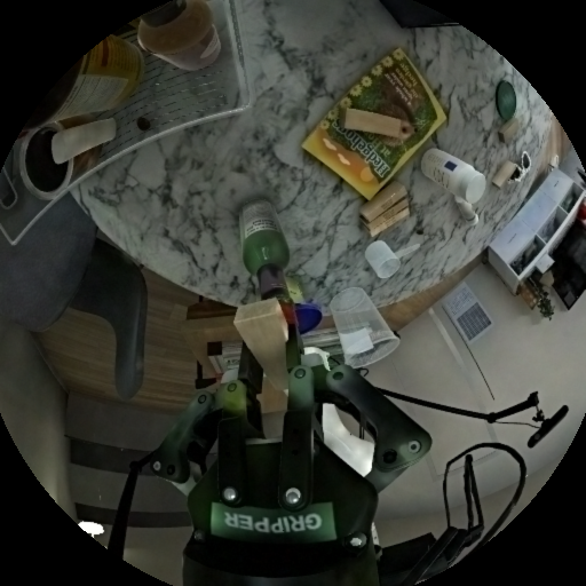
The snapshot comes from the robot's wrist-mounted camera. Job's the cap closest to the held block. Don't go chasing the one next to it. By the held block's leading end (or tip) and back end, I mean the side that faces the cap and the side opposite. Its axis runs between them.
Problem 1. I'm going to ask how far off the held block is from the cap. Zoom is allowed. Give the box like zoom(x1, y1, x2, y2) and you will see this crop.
zoom(230, 270, 370, 410)
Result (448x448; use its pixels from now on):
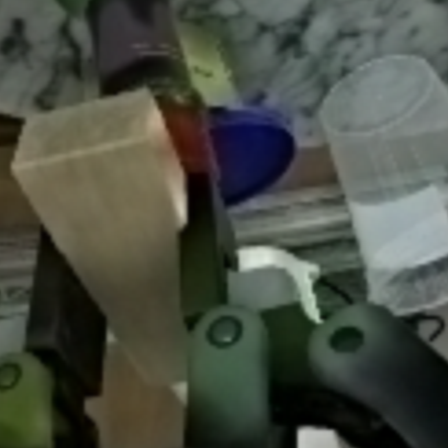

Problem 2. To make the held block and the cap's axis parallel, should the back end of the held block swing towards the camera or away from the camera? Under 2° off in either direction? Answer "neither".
Away

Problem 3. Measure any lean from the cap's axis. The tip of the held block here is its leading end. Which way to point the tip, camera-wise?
Toward the camera.

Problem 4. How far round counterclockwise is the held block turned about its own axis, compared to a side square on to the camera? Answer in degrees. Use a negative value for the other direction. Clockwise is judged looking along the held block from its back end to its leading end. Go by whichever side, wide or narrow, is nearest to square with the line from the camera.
19

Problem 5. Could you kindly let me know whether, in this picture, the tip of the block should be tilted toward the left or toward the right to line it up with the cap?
The tip should be tilted toward the left.

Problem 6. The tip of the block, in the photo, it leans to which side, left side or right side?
right

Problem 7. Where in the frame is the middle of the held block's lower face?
[149, 233]

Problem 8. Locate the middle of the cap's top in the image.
[171, 189]

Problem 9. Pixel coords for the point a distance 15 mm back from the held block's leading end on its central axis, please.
[148, 287]

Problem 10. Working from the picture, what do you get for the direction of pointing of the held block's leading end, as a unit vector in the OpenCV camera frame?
[-0.04, -0.55, 0.83]

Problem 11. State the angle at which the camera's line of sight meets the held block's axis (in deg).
47°

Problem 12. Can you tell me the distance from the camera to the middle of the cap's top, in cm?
16.3 cm

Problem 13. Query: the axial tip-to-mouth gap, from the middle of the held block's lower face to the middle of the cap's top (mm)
13 mm

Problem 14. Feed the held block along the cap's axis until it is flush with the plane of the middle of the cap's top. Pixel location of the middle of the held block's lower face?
[138, 186]

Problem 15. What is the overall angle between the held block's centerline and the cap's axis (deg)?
19°
